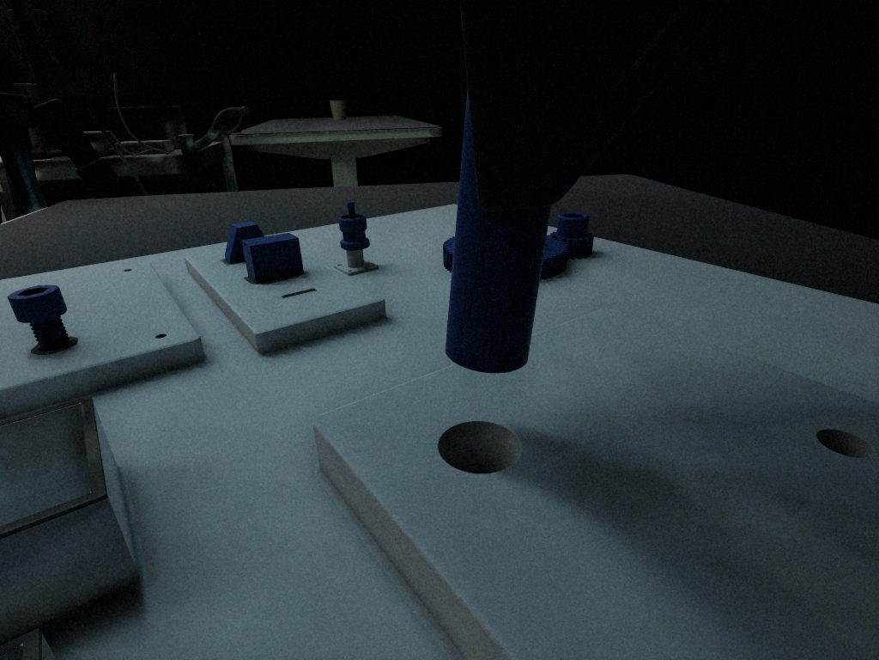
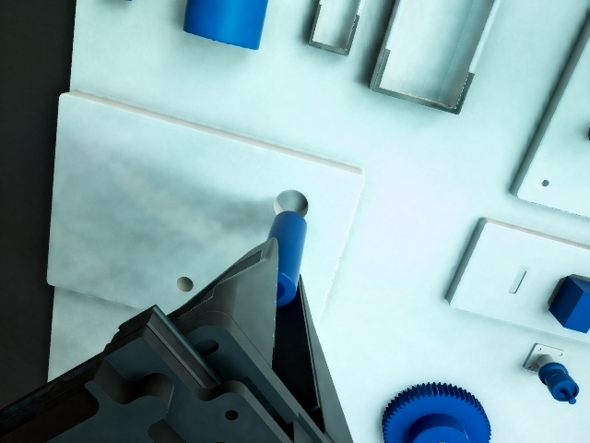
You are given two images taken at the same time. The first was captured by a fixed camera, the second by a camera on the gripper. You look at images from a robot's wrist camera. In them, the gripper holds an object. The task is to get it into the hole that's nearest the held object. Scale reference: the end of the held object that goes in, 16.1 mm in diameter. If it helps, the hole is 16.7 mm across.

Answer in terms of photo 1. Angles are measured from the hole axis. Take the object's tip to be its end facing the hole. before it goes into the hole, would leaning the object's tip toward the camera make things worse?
yes
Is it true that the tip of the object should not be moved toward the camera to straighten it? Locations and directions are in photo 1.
Yes
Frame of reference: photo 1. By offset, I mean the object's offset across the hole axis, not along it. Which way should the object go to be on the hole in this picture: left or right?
left
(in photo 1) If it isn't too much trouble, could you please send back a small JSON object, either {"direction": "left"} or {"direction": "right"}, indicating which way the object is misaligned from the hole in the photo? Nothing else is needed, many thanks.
{"direction": "right"}
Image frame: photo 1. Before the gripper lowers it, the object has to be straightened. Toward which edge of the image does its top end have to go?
Left
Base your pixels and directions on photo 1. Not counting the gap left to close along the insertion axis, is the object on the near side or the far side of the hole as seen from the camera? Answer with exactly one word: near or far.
far
